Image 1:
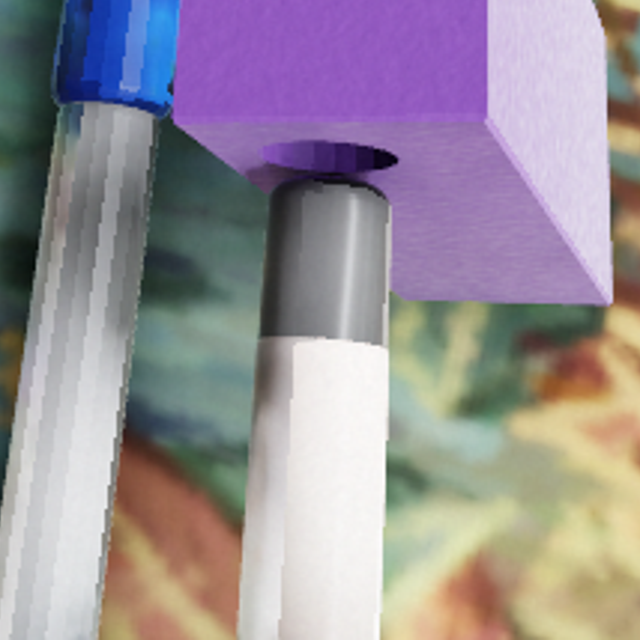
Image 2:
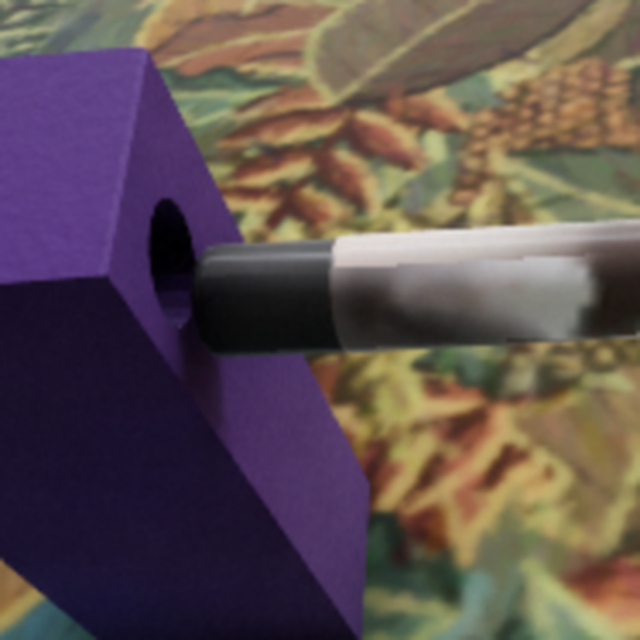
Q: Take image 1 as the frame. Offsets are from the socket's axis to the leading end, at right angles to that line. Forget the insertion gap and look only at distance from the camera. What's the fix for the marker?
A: Move it toward the camera.

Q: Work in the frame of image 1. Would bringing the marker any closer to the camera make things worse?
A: No

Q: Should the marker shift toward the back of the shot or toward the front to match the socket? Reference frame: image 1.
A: Toward the front
